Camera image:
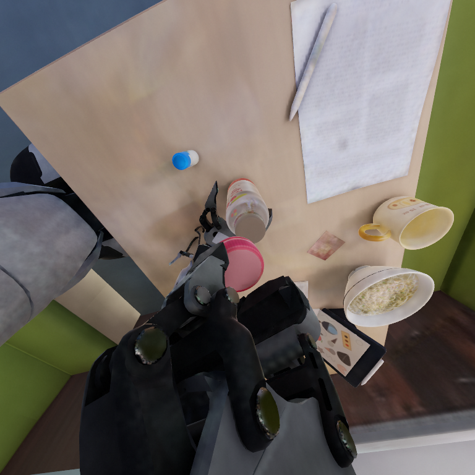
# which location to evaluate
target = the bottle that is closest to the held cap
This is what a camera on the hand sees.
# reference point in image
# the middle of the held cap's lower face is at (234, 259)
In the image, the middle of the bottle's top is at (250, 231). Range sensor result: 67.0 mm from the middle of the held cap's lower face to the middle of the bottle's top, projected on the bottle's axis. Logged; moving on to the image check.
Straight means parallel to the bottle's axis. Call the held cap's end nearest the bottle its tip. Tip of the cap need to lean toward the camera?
Yes
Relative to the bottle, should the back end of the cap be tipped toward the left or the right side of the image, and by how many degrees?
Toward the left side, 12.1 degrees
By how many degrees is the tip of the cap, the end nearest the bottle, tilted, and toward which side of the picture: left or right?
12.1° to the left
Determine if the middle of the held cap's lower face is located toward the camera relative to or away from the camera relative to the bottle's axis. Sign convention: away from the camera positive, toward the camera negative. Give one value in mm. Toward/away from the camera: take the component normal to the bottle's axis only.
-12.1
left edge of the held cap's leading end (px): (209, 265)
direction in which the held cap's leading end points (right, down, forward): [-0.22, -0.33, 0.92]
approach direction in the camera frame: [-0.03, -0.50, 0.86]
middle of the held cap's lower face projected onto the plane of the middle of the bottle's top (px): (233, 224)
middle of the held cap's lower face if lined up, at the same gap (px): (258, 268)
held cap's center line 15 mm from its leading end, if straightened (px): (234, 272)
